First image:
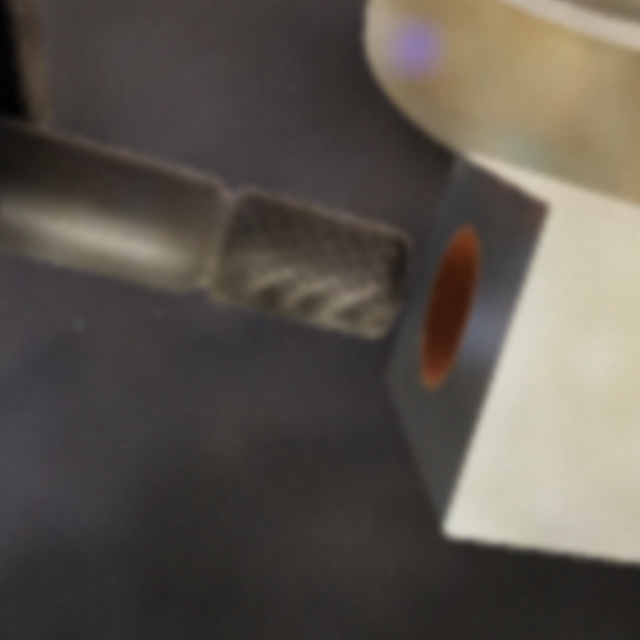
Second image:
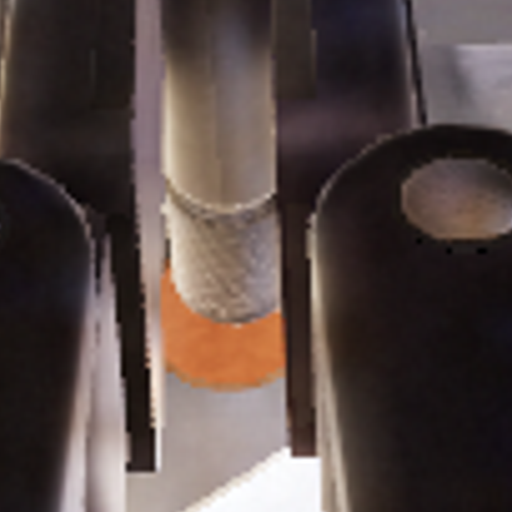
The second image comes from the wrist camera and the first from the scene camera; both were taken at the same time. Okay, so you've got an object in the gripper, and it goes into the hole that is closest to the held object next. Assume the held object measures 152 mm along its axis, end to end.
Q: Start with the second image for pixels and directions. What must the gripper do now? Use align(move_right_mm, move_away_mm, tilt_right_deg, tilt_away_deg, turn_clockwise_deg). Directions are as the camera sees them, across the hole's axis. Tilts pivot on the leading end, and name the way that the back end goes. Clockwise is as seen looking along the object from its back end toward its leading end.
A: align(-0.4, 0.3, -1, 0, 0)
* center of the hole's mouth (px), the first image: (447, 305)
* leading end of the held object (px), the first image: (396, 286)
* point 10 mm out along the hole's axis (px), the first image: (330, 276)
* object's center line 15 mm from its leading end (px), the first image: (207, 236)
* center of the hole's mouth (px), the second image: (232, 310)
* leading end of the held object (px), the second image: (234, 279)
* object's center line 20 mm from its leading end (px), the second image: (225, 117)
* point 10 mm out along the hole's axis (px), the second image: (225, 236)
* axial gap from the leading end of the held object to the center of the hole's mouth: 4.6 mm
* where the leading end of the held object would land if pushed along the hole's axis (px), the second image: (237, 313)
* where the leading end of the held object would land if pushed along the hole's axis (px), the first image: (448, 299)
